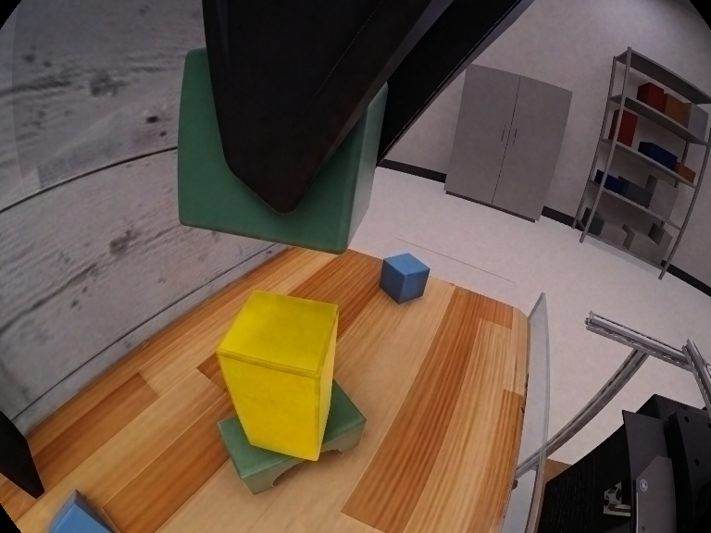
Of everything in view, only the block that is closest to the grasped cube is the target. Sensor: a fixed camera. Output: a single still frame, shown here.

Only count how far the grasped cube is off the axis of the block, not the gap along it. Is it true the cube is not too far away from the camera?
Yes
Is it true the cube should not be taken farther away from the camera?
No
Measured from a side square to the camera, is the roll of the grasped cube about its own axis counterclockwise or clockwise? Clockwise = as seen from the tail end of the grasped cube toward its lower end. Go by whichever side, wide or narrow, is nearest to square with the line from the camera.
clockwise
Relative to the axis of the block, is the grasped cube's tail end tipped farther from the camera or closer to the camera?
farther
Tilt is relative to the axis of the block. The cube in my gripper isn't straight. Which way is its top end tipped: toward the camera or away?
Away from the camera.
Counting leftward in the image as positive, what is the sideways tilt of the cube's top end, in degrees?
-4°
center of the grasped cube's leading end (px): (285, 215)
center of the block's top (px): (280, 325)
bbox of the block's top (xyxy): [213, 287, 339, 376]
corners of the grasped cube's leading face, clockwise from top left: (176, 226), (254, 192), (368, 210), (344, 259)
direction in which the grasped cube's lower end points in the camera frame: [-0.14, 0.89, 0.43]
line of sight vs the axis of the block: 46°
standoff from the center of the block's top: 3.6 cm
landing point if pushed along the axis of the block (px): (289, 345)
